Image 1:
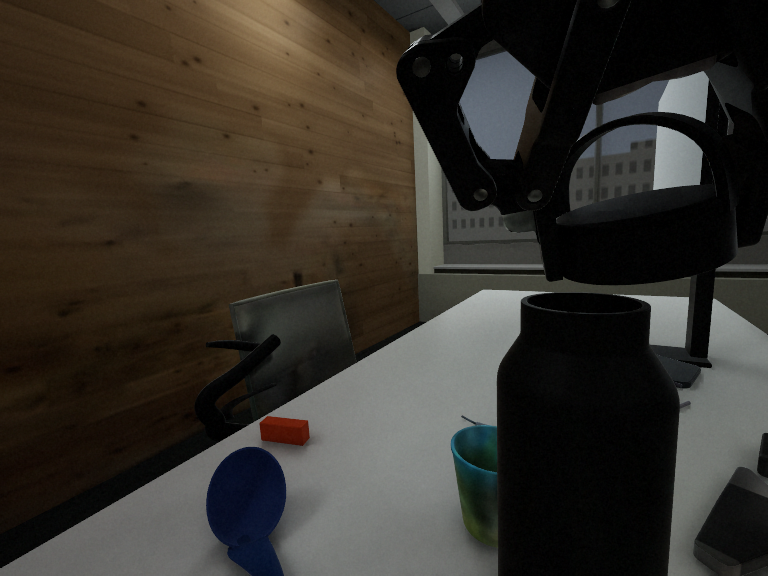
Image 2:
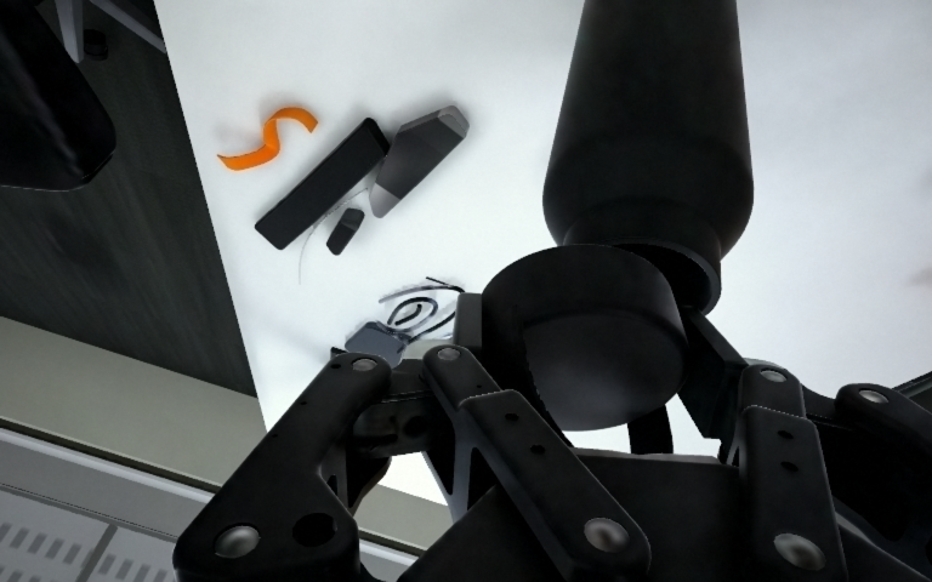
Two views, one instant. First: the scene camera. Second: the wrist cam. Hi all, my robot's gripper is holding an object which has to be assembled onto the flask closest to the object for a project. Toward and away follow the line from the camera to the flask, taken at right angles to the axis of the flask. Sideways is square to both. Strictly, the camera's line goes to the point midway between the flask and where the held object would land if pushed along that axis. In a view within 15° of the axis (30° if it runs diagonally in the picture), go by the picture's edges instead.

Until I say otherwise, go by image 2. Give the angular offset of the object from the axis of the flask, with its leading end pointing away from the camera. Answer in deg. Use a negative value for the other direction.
7
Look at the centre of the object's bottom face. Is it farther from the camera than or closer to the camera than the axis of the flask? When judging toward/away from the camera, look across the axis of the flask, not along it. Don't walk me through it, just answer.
closer
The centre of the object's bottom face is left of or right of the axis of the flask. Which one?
left
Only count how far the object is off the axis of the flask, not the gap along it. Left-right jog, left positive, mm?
-18.7 mm
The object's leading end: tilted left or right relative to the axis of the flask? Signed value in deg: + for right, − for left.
-12
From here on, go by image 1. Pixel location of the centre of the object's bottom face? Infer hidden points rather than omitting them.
(637, 260)
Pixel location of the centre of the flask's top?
(580, 301)
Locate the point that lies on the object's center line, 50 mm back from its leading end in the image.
(622, 138)
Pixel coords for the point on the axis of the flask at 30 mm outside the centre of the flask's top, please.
(583, 235)
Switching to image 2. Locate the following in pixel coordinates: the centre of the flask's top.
(635, 290)
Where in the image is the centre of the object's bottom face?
(572, 316)
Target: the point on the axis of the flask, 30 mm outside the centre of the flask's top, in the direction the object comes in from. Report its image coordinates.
(629, 369)
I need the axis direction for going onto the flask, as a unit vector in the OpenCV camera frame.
[0.24, -0.79, 0.56]
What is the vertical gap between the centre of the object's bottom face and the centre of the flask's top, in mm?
19.0 mm
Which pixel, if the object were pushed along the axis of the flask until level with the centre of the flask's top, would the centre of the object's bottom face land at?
(579, 269)
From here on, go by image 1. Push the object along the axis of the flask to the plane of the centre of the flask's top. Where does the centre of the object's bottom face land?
(635, 304)
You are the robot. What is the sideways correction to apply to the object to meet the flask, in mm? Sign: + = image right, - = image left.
-20.5 mm
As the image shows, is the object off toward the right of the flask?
Yes
